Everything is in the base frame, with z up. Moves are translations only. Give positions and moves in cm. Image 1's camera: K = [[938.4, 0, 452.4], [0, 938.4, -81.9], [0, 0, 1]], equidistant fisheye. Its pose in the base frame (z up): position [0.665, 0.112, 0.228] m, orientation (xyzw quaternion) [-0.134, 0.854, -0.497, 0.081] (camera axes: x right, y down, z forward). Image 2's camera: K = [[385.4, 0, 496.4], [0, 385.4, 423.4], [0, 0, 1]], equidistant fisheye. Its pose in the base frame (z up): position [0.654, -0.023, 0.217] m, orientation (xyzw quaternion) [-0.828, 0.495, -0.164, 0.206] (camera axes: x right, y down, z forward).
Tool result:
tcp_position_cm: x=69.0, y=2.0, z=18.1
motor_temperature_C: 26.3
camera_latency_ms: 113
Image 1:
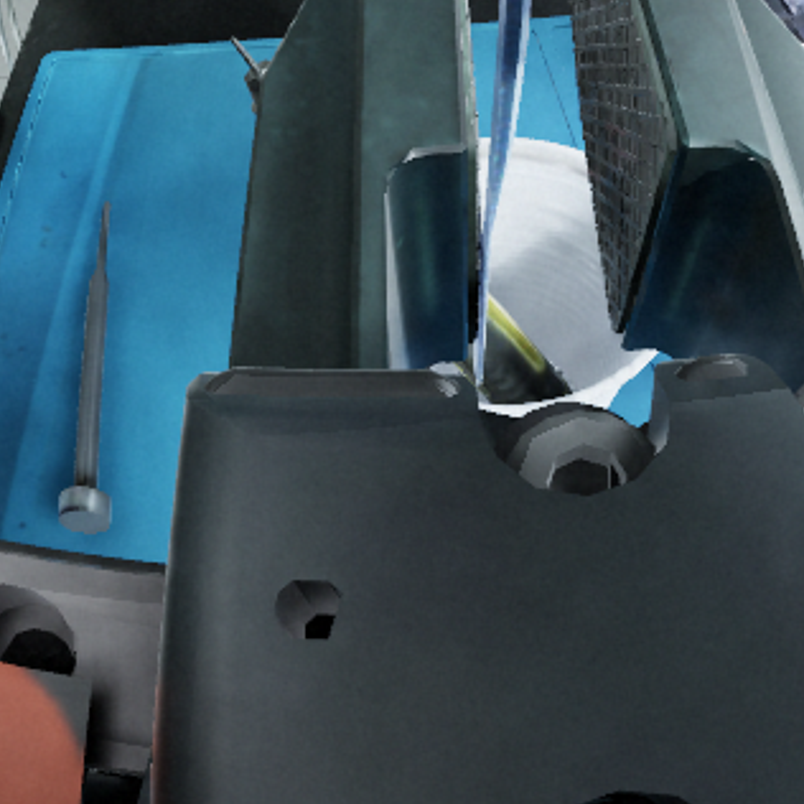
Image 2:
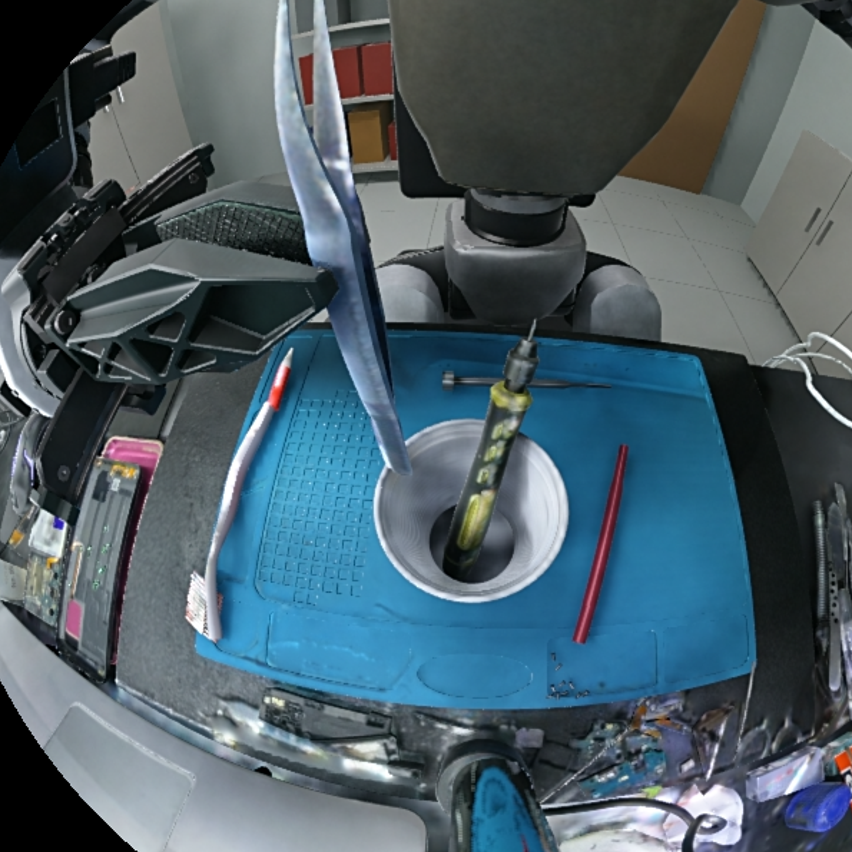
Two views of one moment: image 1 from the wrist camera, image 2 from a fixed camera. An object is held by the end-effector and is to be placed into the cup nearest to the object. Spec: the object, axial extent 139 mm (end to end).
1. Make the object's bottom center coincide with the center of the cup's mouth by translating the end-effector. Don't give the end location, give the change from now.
x=0.3, y=-2.7, z=-0.2

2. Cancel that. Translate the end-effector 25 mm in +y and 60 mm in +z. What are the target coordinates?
x=69.0, y=4.5, z=24.1
